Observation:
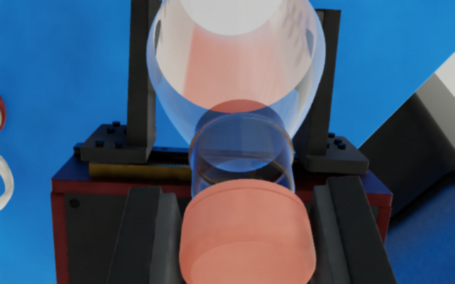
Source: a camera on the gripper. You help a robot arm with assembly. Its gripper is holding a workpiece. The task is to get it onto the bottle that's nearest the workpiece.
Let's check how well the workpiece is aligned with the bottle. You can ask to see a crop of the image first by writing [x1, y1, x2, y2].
[120, 54, 350, 284]
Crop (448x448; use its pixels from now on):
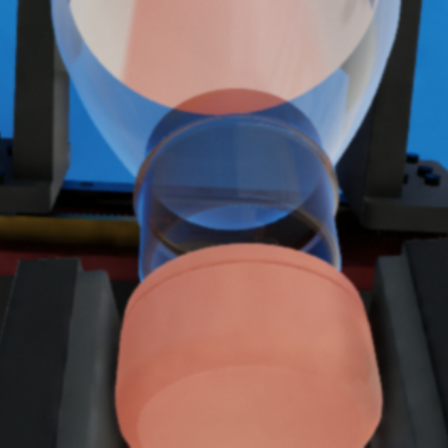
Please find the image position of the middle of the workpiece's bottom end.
[244, 321]
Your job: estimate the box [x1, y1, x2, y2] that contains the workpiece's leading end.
[124, 239, 364, 389]
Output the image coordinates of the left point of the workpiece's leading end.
[125, 327]
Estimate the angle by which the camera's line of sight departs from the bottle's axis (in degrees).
45.8°
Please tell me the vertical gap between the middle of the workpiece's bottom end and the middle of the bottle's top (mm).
5 mm
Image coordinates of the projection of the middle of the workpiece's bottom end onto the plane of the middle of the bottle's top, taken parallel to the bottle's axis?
[242, 292]
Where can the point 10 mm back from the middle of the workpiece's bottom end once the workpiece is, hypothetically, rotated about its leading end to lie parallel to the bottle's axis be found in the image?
[248, 389]
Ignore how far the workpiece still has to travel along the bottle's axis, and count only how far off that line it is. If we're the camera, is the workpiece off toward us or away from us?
away from us
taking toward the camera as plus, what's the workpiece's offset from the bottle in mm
-4 mm
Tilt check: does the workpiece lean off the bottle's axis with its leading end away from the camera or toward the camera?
toward
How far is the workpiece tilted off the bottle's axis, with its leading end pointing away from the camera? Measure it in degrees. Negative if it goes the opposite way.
-2.7
